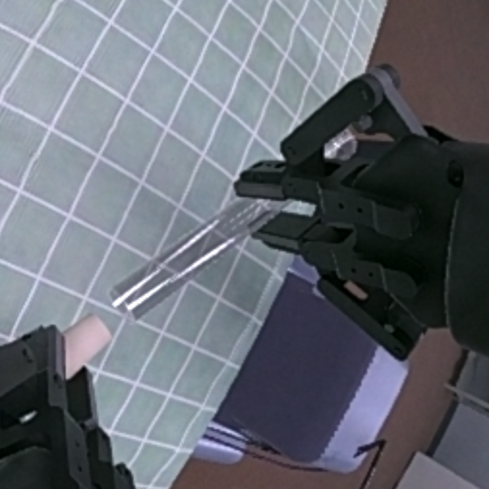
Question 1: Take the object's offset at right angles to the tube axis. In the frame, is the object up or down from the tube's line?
It's down from the line in the frame.
